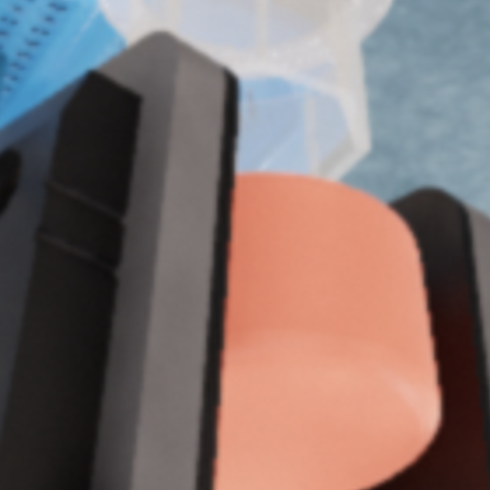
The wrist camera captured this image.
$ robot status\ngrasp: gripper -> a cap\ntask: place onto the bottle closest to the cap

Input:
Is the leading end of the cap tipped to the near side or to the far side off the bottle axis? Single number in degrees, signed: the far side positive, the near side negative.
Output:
+1.3

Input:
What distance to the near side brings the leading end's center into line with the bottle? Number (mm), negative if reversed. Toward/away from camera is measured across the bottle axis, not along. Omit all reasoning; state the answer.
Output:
+2
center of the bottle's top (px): (246, 142)
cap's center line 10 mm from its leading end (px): (258, 365)
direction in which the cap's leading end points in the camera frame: [-0.07, -0.69, 0.72]
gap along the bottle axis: 12 mm
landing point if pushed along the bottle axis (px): (252, 152)
